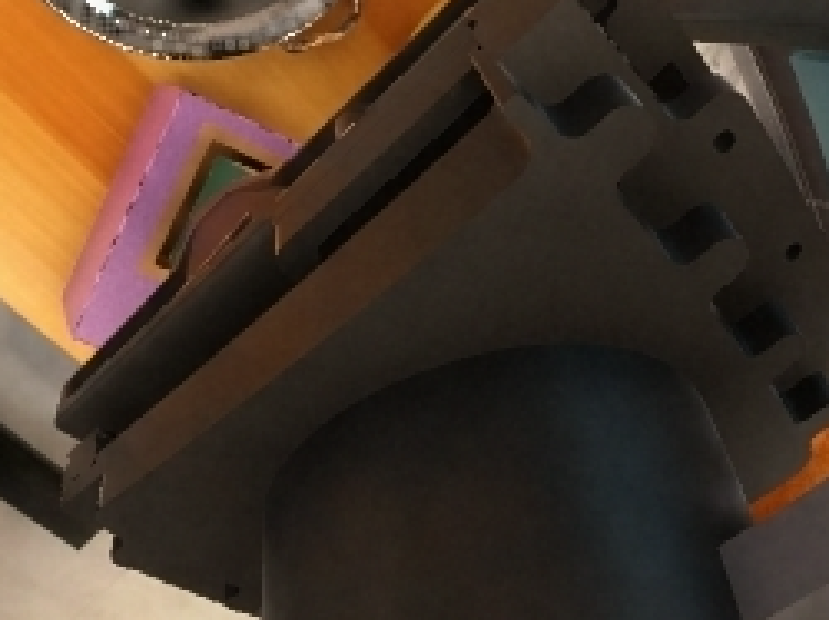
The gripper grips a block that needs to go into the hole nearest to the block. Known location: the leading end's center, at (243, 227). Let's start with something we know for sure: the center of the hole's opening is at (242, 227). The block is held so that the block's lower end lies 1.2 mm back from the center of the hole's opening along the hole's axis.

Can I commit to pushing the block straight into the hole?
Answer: Yes. It's lined up and straight, so slide it straight in.

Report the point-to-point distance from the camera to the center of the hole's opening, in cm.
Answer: 19.8 cm

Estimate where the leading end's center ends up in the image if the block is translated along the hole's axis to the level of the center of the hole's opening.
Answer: (241, 226)
